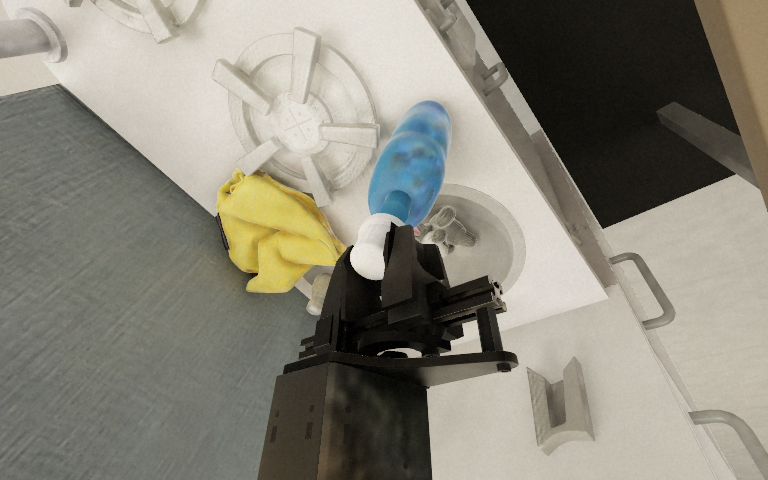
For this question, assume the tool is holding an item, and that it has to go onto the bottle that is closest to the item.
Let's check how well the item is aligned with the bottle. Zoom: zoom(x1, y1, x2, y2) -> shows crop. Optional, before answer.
zoom(330, 180, 440, 290)
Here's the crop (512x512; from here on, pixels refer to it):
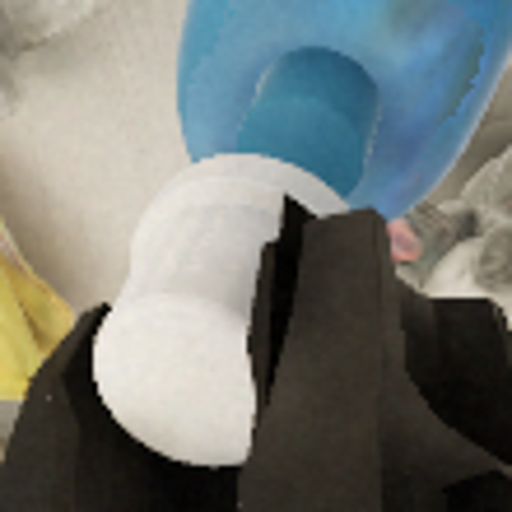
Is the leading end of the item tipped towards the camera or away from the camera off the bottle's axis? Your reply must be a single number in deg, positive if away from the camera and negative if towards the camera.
1.7
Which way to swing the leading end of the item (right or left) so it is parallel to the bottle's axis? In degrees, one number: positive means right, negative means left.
-4.6
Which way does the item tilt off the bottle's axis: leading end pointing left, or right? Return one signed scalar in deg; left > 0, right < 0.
-4.6
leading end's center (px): [259, 258]
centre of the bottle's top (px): [299, 155]
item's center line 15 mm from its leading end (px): [216, 337]
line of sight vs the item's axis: 36.3 degrees
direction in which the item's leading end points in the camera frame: [0.29, -0.53, 0.80]
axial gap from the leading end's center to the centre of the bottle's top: 20 mm
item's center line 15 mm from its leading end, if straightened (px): [226, 344]
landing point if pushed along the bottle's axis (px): [296, 159]
